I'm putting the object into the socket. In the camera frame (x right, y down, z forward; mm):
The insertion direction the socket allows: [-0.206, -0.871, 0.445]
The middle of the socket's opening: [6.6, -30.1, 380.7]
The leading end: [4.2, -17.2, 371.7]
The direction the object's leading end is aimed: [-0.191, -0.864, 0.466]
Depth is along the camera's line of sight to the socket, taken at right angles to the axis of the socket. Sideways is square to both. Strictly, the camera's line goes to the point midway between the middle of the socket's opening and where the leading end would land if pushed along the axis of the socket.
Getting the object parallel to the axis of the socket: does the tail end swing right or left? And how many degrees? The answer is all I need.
right, 1°

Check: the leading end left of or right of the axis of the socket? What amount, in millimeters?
left, 5.2 mm

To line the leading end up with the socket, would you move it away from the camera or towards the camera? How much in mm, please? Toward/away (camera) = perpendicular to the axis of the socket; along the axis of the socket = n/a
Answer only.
away, 2.9 mm

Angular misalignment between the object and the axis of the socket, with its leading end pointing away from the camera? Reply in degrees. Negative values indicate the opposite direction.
1
